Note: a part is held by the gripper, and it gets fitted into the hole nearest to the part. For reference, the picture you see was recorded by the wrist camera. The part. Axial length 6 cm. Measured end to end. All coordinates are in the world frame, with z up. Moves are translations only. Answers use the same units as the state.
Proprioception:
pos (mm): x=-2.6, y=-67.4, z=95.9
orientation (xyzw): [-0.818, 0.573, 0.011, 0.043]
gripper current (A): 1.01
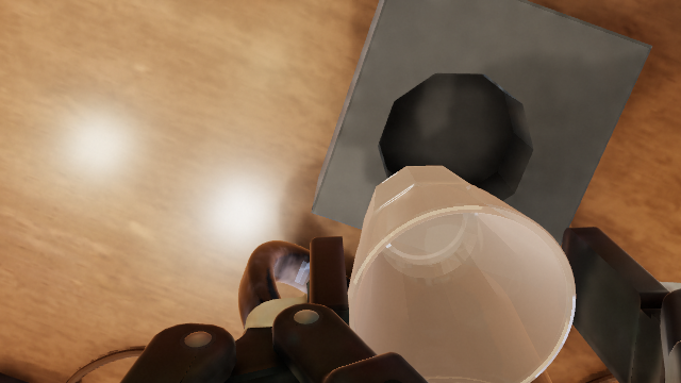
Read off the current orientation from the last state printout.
[-0.818, 0.573, 0.011, 0.043]
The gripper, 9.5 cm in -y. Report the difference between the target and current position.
x=0.0, y=-95.0, z=0.0
